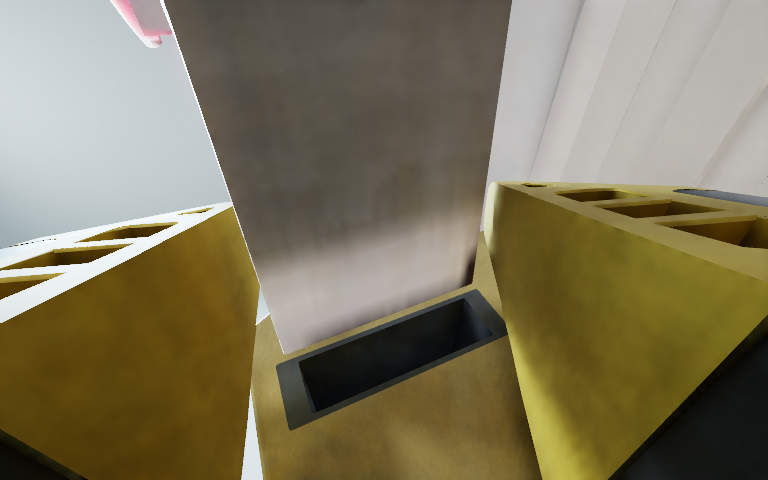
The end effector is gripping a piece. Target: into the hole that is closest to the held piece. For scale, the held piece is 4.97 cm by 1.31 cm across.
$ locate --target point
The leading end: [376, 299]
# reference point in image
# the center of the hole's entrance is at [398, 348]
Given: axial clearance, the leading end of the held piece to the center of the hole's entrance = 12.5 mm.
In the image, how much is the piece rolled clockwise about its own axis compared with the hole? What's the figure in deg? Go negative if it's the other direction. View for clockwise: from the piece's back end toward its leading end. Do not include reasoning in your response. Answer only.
-1

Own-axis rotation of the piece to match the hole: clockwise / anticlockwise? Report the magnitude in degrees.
clockwise, 1 deg

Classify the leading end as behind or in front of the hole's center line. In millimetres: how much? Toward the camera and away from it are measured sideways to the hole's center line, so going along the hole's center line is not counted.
behind, 6.3 mm

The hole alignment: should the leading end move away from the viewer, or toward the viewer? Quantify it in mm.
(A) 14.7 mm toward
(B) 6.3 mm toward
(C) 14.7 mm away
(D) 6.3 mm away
B

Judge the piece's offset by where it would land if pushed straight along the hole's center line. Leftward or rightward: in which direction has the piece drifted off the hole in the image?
Leftward

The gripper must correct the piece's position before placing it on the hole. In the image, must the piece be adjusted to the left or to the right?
To the right

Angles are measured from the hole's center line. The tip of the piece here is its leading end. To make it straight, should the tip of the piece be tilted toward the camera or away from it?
The tip should be tilted 6° away from the camera.

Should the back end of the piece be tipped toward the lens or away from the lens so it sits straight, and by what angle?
Toward the lens, 6°

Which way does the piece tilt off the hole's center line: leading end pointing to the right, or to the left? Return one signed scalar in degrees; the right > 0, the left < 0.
+1

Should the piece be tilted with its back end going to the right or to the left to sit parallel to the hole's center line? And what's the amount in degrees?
right, 1 deg

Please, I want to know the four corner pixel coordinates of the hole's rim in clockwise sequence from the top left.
[297, 361], [464, 297], [493, 334], [311, 414]

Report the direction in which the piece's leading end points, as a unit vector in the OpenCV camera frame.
[0.04, 0.82, 0.57]

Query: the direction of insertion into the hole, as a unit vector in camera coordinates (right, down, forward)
[0.02, 0.75, 0.66]

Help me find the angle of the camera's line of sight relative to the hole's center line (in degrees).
31 deg

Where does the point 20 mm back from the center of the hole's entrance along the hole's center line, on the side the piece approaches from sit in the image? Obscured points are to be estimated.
[399, 300]

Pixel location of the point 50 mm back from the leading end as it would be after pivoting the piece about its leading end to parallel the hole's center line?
[366, 97]

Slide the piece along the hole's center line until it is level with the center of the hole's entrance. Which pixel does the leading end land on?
[378, 328]
